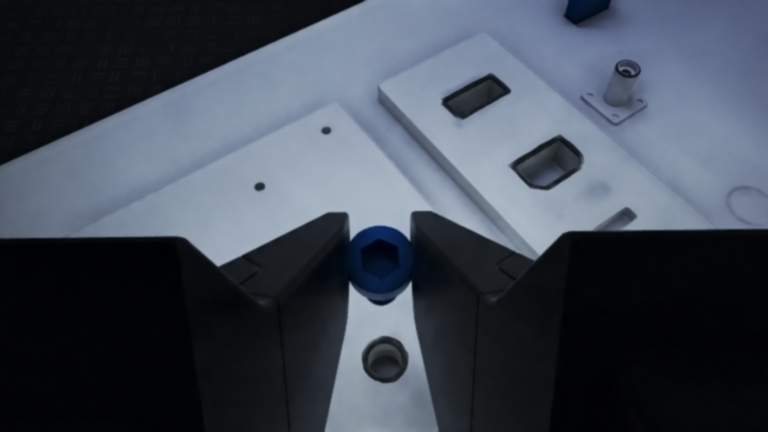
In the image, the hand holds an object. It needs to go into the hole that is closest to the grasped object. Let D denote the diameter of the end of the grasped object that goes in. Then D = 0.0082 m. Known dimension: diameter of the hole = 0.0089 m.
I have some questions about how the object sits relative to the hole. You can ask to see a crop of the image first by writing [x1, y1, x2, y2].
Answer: [280, 200, 510, 430]
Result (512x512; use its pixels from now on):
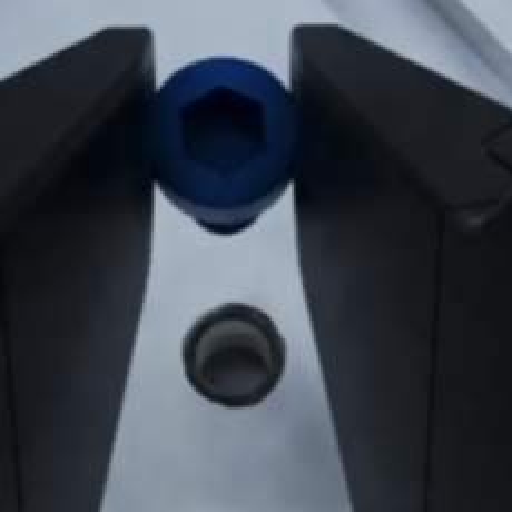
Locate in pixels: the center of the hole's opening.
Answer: (233, 354)
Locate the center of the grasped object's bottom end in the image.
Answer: (224, 194)
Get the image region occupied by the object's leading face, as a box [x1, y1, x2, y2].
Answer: [184, 155, 265, 235]
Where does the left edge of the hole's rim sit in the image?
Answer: (195, 356)
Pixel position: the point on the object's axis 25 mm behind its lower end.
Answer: (222, 138)
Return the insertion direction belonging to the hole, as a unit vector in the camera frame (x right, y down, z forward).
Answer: [0.02, 0.54, 0.84]
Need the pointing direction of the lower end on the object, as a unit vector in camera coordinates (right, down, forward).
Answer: [0.00, 0.30, 0.95]
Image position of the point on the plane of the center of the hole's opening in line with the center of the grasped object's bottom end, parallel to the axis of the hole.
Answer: (229, 303)
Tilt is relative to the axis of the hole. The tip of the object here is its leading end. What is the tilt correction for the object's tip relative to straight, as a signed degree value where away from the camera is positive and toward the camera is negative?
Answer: -15°
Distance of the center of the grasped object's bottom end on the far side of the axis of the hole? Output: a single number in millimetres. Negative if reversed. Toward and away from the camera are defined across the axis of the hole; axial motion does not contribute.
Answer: 6.3
